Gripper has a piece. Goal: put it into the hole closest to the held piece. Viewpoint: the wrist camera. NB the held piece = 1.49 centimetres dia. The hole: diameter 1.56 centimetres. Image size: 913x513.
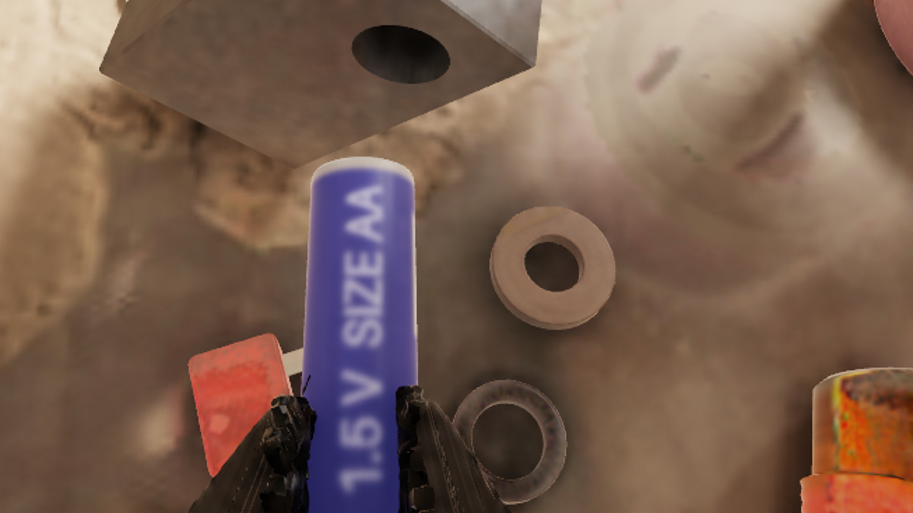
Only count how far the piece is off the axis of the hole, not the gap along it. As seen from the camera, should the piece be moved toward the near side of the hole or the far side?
near
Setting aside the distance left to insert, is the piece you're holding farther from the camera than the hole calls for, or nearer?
Farther
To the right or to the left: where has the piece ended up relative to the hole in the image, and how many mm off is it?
To the left, 2.2 mm
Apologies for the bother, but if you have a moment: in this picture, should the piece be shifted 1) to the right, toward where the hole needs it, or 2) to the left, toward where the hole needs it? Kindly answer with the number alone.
1
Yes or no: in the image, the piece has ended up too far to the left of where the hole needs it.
Yes
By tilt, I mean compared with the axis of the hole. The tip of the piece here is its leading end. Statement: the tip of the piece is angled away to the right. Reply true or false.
false
